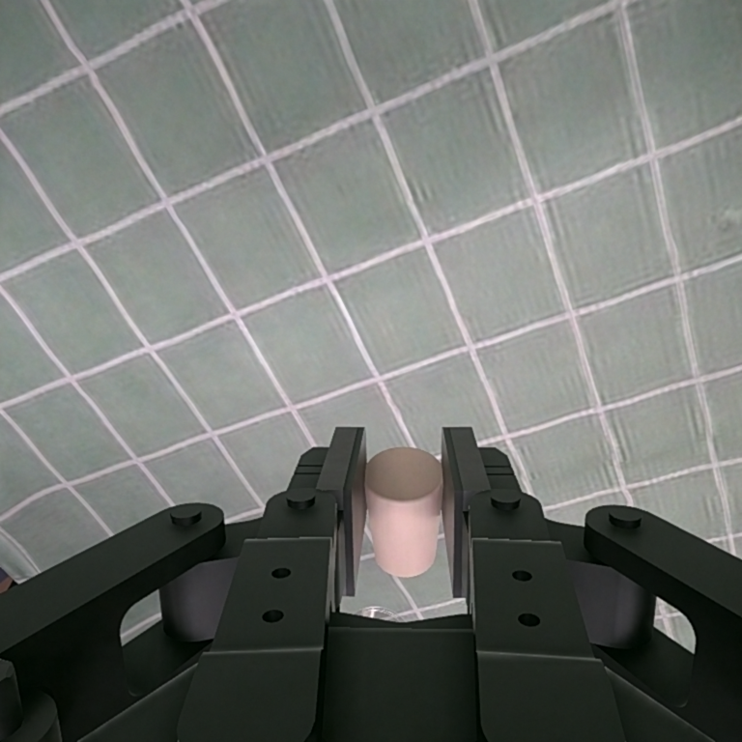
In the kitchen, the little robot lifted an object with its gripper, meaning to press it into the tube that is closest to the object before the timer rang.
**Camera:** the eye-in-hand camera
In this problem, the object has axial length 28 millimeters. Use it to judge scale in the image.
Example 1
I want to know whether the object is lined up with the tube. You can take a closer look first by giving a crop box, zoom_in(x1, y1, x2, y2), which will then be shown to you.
zoom_in(230, 410, 510, 690)
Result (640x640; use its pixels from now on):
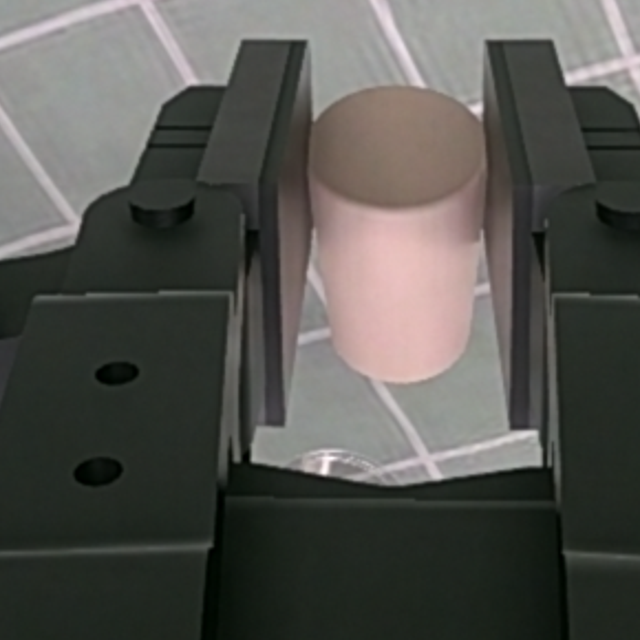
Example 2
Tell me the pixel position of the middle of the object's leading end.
(399, 329)
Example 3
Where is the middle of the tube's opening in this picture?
(339, 518)
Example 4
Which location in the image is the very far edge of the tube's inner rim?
(355, 459)
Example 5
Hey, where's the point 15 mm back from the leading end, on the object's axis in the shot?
(398, 233)
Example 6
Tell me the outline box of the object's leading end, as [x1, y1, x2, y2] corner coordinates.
[329, 275, 470, 386]
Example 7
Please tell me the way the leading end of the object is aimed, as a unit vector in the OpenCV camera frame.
[0.04, 0.82, 0.57]
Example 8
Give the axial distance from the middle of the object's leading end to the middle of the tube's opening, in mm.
31.2
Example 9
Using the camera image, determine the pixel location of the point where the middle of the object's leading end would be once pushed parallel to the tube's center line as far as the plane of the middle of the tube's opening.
(353, 497)
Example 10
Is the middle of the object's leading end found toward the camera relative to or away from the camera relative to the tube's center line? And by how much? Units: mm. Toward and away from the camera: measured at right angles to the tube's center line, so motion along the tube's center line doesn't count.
3.3 mm away
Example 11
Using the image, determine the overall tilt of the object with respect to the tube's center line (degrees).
11
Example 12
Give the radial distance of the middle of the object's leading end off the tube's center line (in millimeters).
3.4
